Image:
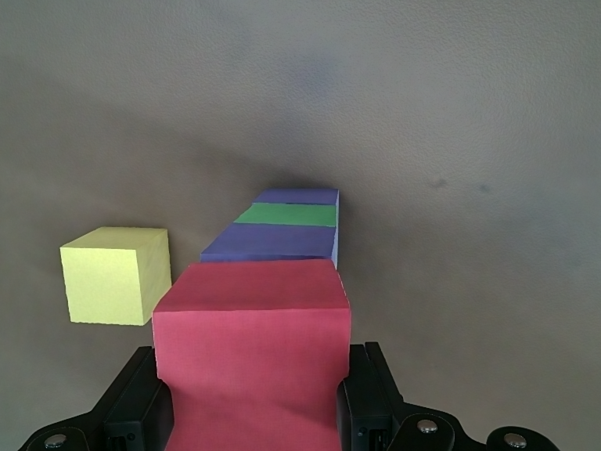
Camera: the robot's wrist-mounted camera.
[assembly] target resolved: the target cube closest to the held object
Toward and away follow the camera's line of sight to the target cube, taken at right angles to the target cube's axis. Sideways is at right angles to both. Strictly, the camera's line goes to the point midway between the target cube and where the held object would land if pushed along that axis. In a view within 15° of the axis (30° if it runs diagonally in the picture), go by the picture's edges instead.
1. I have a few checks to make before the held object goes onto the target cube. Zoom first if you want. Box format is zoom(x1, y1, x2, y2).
zoom(140, 170, 400, 430)
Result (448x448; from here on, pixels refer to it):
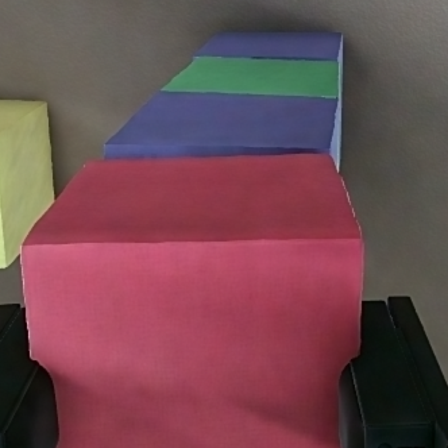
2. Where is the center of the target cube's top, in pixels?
[217, 255]
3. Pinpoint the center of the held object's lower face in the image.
[212, 270]
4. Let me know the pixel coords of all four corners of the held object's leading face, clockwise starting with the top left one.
[84, 158], [331, 151], [332, 373], [99, 382]
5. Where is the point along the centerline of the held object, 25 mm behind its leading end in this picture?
[207, 315]
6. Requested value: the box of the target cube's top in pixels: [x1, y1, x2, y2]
[100, 141, 332, 363]
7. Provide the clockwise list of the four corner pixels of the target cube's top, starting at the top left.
[100, 141], [332, 147], [328, 363], [113, 351]
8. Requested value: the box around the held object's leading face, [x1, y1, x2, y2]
[84, 151, 332, 382]
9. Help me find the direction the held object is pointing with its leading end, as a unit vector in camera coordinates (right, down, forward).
[-0.04, -0.18, 0.98]
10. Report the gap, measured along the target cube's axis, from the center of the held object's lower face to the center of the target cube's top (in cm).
0.8 cm
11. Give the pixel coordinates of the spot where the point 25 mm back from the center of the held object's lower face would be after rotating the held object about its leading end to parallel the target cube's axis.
[192, 322]
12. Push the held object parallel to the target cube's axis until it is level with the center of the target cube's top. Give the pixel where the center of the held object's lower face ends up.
[218, 255]
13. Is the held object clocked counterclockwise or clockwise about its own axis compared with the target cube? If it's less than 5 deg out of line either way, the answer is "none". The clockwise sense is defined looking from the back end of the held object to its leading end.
none
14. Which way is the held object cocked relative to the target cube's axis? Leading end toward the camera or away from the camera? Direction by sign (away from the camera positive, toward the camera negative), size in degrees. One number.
6.5
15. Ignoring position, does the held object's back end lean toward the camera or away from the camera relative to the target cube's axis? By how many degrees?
toward, 6.5 deg
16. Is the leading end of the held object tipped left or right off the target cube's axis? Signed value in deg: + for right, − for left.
-6.0
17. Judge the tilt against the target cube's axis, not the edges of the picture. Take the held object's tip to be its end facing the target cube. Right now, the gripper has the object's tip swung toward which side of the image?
Left
